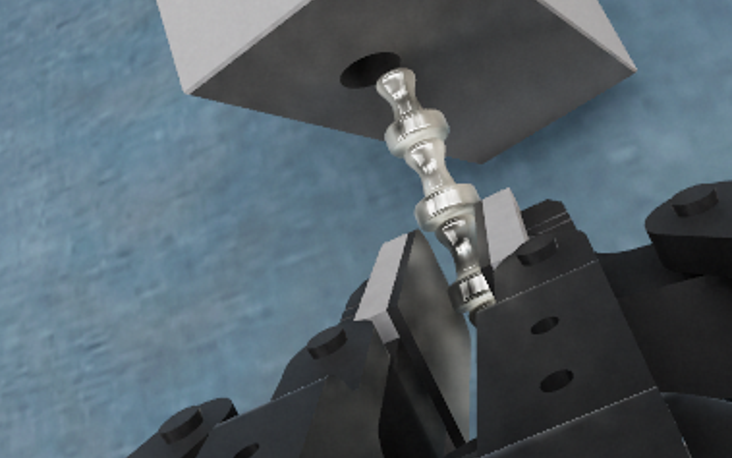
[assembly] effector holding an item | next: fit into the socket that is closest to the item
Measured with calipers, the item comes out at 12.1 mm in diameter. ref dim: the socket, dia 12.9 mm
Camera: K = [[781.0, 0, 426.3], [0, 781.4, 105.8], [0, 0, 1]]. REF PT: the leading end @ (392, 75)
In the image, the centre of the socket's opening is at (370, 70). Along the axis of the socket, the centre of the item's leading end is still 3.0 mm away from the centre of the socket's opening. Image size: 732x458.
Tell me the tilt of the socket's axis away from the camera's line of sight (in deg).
63 degrees
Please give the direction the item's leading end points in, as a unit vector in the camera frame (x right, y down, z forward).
[-0.36, -0.84, 0.40]
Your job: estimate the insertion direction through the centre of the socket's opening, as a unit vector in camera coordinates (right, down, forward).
[-0.37, -0.84, 0.39]
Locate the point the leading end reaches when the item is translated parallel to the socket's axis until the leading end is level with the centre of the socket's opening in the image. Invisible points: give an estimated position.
(387, 62)
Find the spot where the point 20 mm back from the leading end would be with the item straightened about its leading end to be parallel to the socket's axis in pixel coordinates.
(430, 163)
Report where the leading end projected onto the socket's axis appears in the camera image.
(375, 83)
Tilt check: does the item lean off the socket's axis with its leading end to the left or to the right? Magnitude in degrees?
0 degrees
